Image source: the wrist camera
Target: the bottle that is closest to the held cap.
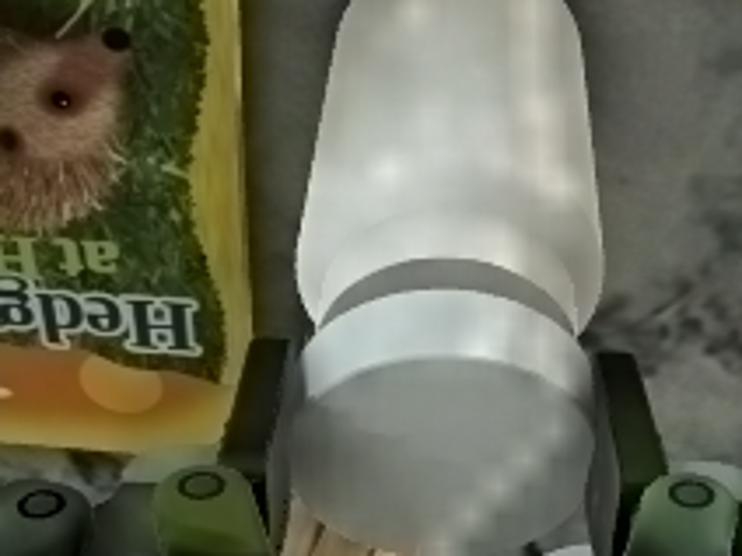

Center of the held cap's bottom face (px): (443, 402)
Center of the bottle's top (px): (446, 359)
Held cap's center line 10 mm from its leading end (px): (442, 452)
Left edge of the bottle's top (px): (313, 353)
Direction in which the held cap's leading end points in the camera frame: [0.01, -0.67, 0.74]
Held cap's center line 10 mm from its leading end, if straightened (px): (441, 450)
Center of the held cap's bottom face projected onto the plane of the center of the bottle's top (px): (444, 370)
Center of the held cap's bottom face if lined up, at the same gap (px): (444, 391)
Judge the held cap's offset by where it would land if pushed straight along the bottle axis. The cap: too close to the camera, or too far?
Too far
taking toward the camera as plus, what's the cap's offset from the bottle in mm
-2.4 mm
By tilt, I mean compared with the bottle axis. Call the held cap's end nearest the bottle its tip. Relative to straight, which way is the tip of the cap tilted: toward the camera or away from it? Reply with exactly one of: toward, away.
toward
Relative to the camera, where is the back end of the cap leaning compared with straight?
Away from the camera
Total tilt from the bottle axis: 2 deg
